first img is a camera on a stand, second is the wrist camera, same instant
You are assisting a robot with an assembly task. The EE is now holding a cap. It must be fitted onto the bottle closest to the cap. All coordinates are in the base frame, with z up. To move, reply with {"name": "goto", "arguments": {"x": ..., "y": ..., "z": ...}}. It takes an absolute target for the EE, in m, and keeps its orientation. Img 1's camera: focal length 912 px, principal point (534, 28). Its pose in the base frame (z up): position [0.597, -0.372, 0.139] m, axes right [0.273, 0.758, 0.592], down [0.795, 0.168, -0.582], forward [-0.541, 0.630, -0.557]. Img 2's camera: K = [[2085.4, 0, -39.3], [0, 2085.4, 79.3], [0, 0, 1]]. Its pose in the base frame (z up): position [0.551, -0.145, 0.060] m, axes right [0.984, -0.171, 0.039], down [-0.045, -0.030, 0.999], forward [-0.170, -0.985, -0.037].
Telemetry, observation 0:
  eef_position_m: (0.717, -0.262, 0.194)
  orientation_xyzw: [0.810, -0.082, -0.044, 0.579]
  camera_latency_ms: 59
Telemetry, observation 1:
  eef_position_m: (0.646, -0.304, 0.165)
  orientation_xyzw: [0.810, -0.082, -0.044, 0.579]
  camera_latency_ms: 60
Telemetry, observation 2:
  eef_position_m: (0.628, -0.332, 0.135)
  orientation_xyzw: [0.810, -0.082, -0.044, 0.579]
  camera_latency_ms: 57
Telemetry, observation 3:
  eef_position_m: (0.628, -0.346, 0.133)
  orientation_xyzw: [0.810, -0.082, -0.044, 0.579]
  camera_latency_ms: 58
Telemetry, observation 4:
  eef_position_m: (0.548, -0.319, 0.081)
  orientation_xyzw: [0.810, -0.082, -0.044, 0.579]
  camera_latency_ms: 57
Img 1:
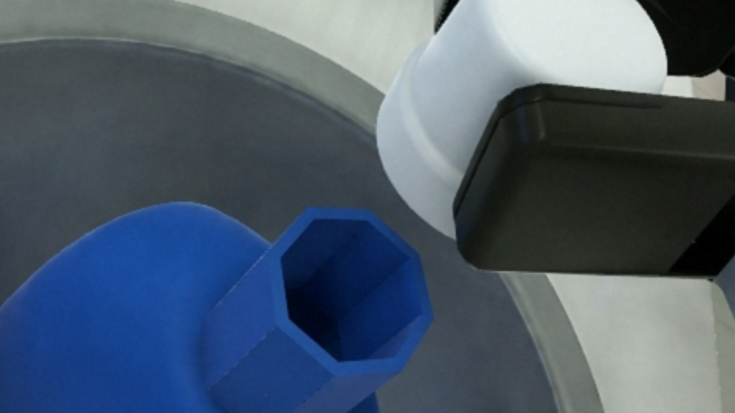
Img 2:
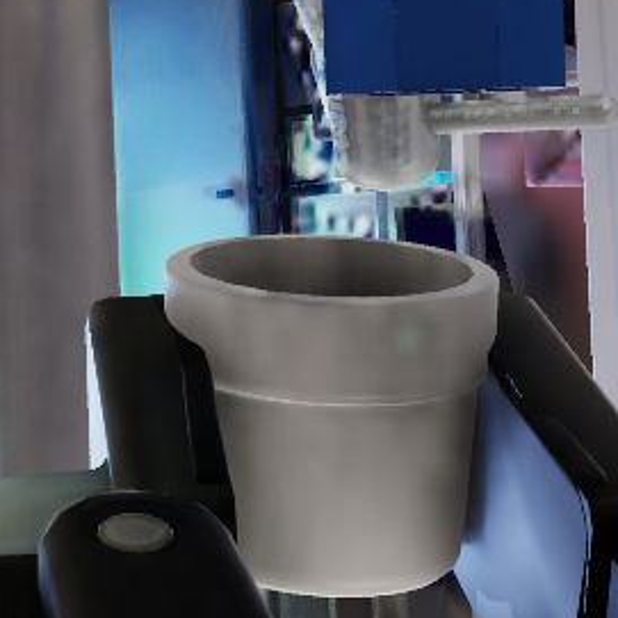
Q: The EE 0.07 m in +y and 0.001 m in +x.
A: {"name": "goto", "arguments": {"x": 0.549, "y": -0.249, "z": 0.081}}

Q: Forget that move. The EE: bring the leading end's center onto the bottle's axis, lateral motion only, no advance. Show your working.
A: Now at (0.548, -0.319, 0.081)
Move by (0.010, -0.011, 0.000)
x: 0.548 + 0.010 = 0.558
y: -0.319 - 0.011 = -0.330
z: 0.081 + 0.000 = 0.081
Answer: {"name": "goto", "arguments": {"x": 0.558, "y": -0.330, "z": 0.081}}
